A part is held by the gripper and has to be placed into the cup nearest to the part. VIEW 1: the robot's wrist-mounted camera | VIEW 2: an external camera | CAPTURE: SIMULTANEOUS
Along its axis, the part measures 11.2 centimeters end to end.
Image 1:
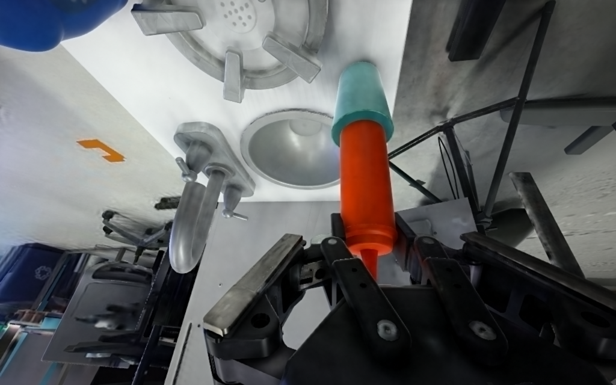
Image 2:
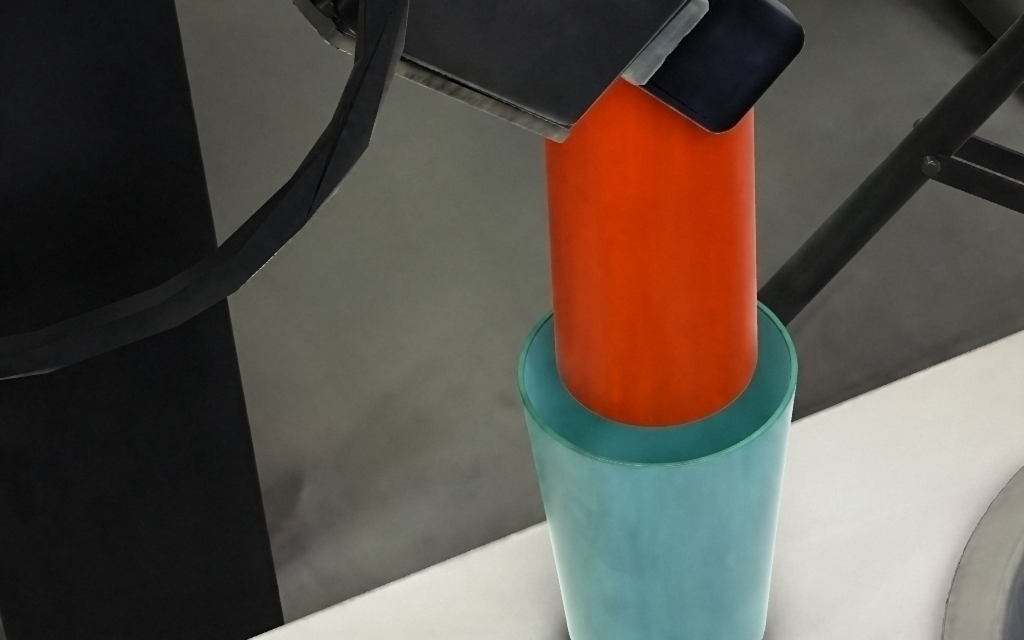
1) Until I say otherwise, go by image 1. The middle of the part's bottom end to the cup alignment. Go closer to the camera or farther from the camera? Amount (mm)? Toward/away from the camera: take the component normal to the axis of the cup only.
0 mm

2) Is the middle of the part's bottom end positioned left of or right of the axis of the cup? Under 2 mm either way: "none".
none

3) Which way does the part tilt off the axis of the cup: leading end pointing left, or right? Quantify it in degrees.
1 degree left

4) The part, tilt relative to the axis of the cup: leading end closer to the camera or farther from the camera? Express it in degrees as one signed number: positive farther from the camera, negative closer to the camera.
0
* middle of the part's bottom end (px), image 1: (362, 135)
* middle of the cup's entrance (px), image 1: (361, 134)
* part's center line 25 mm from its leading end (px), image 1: (363, 160)
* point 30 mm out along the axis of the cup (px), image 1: (363, 164)
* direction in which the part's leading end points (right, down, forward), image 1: [0.06, -0.87, 0.49]
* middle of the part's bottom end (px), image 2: (656, 360)
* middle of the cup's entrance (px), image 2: (657, 366)
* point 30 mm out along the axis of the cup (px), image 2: (652, 239)
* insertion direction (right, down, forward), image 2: [0.06, 0.72, 0.69]
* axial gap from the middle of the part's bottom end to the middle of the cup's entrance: 1 mm
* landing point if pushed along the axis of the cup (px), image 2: (656, 365)
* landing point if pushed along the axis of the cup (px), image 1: (362, 134)
